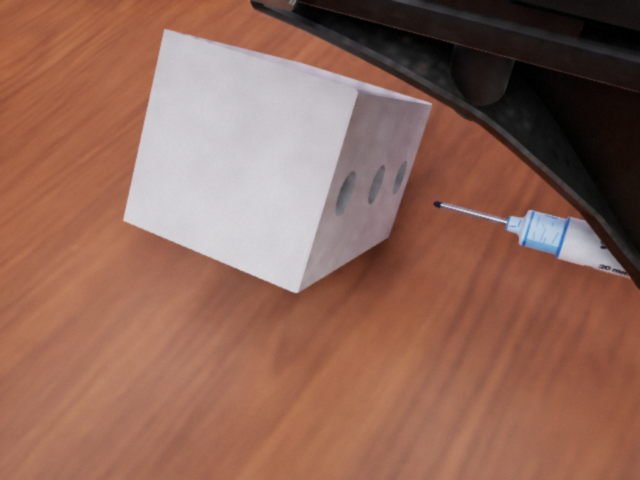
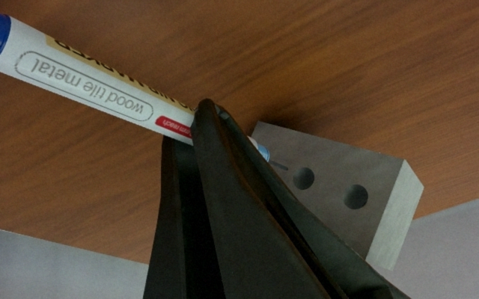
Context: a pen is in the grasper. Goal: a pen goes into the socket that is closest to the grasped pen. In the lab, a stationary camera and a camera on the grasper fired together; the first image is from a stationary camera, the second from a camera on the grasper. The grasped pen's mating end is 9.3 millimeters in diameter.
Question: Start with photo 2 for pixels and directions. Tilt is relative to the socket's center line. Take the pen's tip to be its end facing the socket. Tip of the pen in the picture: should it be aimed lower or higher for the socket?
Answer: lower
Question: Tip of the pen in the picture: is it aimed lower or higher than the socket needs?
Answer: higher
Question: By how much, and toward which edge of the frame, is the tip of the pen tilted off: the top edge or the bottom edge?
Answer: 4° toward the top edge
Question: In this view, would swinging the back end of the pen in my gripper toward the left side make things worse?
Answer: Yes
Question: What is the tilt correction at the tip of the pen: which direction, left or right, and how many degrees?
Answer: Left, 2°
